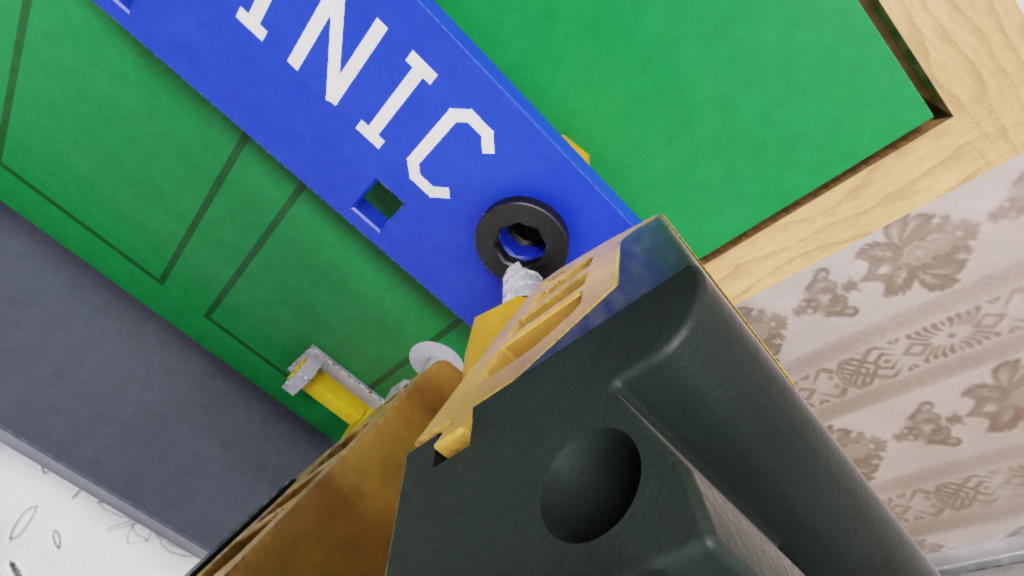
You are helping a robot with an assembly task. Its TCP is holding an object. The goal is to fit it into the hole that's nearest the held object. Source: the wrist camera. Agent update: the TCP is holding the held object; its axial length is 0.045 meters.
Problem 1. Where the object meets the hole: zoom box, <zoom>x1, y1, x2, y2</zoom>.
<zoom>450, 170, 610, 330</zoom>
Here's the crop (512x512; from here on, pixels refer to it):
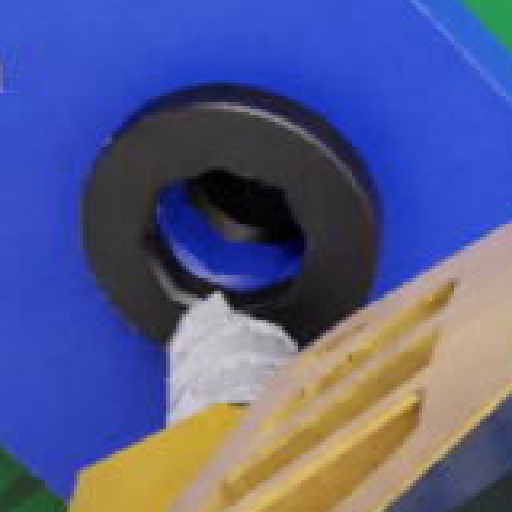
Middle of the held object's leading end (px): (231, 343)
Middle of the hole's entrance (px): (225, 245)
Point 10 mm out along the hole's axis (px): (195, 313)
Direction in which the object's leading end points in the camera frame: [-0.01, -0.53, 0.85]
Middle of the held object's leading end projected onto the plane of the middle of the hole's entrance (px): (237, 327)

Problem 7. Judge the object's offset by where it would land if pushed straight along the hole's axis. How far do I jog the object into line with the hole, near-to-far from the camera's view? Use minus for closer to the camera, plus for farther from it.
-6.9 mm

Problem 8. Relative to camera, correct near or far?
Near

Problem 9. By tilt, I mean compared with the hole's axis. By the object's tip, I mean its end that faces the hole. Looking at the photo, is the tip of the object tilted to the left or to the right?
To the left.

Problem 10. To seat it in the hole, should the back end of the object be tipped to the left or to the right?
left

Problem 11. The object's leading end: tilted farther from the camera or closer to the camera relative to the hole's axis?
Farther

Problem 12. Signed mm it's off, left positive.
-3.4 mm

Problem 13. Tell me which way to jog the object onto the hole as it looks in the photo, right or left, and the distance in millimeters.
Left, 3.4 millimeters
